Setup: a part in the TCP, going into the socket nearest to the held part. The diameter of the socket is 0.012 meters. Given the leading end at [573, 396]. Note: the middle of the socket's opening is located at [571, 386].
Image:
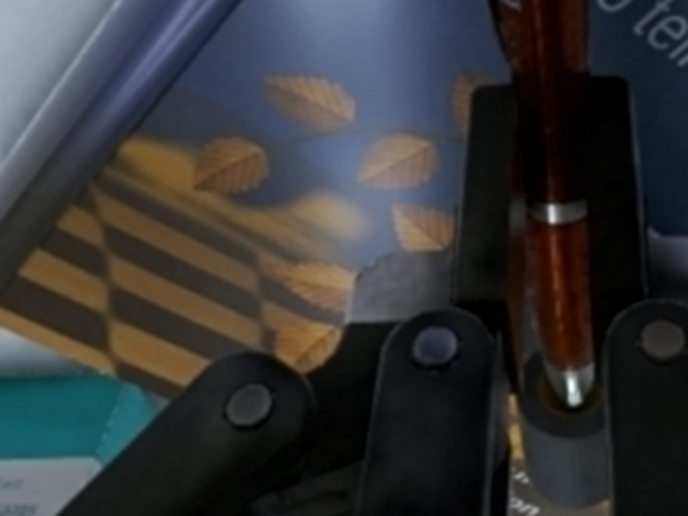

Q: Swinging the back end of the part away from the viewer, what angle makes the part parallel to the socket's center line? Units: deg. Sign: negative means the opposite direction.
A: 0
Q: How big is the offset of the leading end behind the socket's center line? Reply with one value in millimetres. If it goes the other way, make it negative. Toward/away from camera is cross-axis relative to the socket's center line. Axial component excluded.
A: -4.1
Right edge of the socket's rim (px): [603, 384]
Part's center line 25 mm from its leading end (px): [566, 311]
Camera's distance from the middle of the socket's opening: 19.5 cm
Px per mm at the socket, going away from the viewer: 4.6
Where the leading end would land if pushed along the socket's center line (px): [573, 405]
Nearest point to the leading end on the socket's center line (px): [571, 377]
